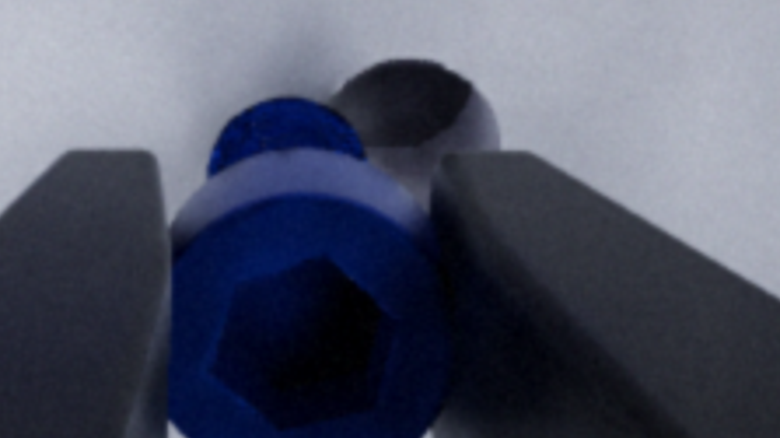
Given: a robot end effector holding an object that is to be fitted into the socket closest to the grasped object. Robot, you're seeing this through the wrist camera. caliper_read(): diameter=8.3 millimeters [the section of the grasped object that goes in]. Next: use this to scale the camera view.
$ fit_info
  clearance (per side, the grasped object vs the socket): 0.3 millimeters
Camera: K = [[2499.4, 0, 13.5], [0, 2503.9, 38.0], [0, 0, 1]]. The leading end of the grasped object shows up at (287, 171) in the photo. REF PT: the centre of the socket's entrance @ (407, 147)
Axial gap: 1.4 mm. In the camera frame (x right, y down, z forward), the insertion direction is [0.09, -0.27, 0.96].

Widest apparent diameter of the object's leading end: 162 px
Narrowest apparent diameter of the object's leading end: 152 px
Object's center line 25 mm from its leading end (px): (305, 324)
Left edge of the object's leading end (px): (207, 180)
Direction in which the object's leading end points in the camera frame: [0.08, -0.20, 0.98]
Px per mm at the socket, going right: 19.5
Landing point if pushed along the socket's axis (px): (287, 163)

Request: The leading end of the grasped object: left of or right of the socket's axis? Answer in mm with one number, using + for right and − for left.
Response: -6.2

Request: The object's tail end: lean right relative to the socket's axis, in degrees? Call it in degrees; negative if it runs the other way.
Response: 1

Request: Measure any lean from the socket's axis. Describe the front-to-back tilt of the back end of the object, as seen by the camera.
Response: Leaning toward the camera

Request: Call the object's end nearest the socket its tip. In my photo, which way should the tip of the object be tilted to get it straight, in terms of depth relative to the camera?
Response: Toward the camera
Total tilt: 4 degrees
